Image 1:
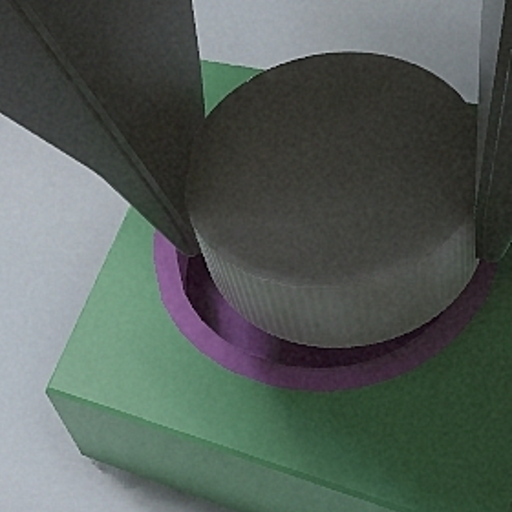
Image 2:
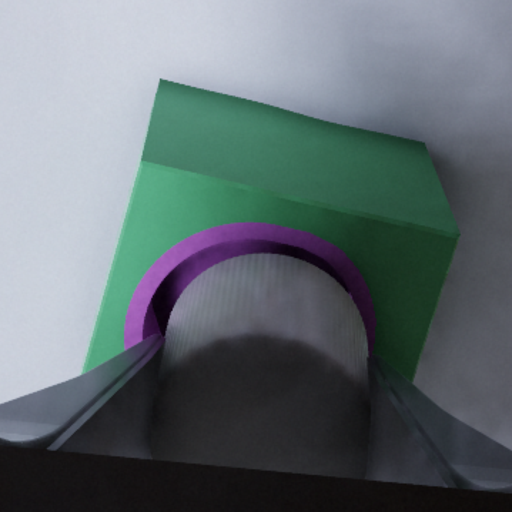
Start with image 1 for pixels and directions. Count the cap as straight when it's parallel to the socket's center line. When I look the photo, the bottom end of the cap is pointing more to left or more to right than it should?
right

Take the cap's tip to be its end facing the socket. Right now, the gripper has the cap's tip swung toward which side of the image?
Right

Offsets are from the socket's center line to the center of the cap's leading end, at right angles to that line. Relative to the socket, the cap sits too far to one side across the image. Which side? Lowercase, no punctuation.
right
